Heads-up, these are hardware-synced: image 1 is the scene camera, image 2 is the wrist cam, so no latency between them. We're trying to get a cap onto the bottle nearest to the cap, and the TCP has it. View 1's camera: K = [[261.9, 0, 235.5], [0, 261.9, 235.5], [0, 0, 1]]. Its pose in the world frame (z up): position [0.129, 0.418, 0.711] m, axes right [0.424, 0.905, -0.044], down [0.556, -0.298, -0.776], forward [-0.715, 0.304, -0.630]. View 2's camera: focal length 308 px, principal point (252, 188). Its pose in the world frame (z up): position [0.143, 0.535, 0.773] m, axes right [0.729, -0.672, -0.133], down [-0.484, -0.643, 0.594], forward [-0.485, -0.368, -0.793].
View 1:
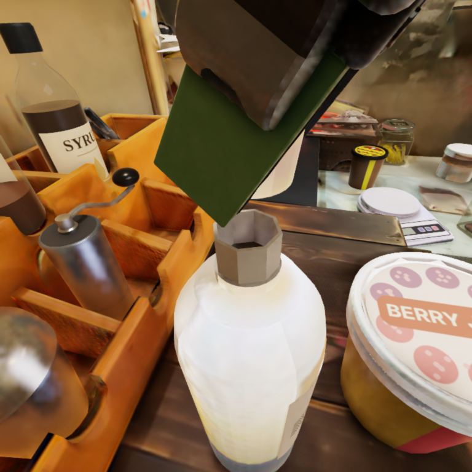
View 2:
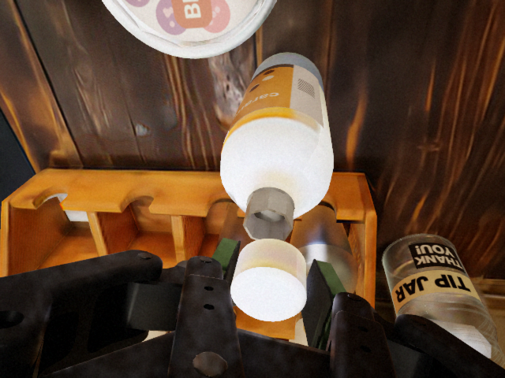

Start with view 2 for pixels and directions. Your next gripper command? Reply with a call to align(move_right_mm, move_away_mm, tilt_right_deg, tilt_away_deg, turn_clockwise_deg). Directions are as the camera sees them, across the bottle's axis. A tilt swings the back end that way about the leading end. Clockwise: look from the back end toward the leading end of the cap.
align(-4.4, -0.2, 1, 7, 0)
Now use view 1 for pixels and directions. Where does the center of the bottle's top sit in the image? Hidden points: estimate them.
(246, 228)
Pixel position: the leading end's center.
(240, 170)
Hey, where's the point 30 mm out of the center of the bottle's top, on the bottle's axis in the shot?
(244, 152)
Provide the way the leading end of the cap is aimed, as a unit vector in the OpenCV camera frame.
[-0.07, 0.76, 0.65]
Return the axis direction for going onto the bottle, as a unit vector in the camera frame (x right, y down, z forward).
[0.04, 0.78, 0.63]
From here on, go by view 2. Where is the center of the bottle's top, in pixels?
(267, 226)
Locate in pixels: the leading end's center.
(271, 265)
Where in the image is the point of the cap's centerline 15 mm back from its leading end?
(268, 289)
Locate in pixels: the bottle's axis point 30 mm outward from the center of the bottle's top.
(261, 270)
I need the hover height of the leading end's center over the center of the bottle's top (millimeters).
26
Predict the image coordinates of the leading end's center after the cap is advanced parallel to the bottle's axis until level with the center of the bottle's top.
(275, 228)
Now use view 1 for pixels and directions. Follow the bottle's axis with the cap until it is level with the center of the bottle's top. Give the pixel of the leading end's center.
(242, 235)
